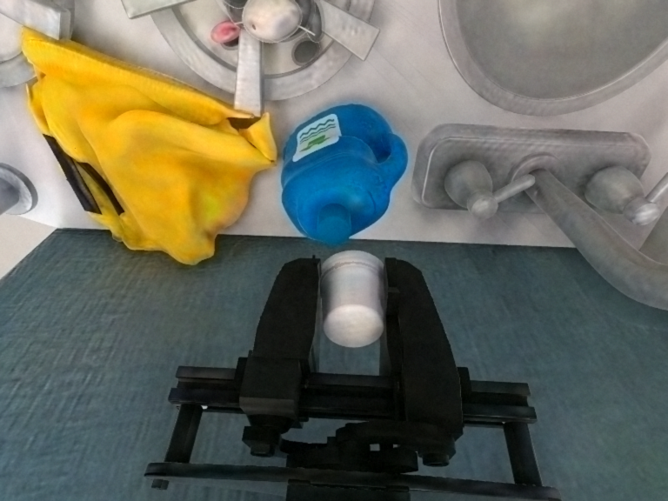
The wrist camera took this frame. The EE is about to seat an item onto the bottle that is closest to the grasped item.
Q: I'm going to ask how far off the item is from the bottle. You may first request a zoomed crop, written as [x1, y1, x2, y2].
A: [270, 170, 460, 360]
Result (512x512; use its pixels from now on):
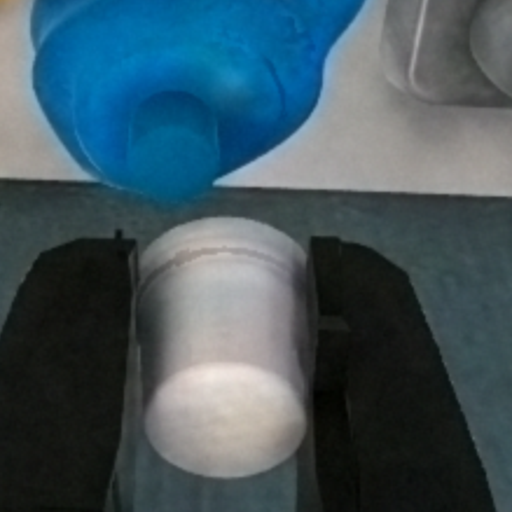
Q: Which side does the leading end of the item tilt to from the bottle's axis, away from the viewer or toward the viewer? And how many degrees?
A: 0.2° toward
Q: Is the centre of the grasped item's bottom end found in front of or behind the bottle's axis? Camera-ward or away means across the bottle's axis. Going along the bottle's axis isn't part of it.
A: In front
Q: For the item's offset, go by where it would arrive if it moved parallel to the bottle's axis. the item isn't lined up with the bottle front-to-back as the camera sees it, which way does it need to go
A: back, away from the camera
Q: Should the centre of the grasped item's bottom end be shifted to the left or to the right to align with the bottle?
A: Left
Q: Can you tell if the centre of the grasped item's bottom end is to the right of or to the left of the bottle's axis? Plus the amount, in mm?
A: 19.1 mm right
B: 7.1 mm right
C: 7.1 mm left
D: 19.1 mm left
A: B
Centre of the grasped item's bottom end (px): [223, 290]
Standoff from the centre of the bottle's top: 37.6 mm
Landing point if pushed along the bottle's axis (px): [215, 144]
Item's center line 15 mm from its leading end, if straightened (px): [228, 369]
